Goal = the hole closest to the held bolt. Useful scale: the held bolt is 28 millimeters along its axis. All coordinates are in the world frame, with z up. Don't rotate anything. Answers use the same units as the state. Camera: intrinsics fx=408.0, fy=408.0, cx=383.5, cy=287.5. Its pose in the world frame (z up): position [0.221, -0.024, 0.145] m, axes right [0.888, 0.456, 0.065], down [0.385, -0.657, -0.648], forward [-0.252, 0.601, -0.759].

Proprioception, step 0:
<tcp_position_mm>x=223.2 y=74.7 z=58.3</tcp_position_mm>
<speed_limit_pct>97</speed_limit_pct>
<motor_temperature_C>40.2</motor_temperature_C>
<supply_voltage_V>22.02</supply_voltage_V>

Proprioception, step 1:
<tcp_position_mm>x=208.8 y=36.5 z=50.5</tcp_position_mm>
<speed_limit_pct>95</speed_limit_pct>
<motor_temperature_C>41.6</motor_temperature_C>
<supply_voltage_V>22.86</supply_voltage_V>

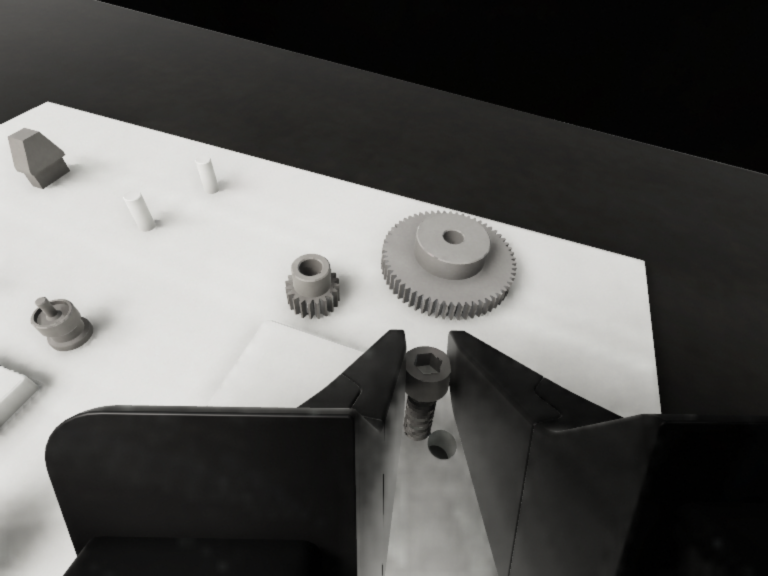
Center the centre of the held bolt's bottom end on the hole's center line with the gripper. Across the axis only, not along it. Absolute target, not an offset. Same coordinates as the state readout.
x=217.5 y=39.8 z=50.5

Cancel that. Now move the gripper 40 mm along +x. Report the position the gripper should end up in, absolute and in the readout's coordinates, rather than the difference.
x=248.8 y=36.5 z=50.5
